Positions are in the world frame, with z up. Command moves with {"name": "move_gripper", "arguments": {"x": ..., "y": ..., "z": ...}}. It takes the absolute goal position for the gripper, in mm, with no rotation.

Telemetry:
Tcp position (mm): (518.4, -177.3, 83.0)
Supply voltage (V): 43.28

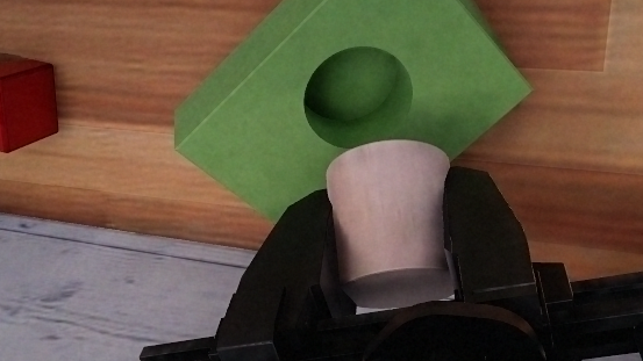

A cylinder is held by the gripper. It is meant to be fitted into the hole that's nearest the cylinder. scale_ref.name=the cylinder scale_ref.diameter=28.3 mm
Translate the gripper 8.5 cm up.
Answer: {"name": "move_gripper", "arguments": {"x": 518.4, "y": -177.3, "z": 168.0}}
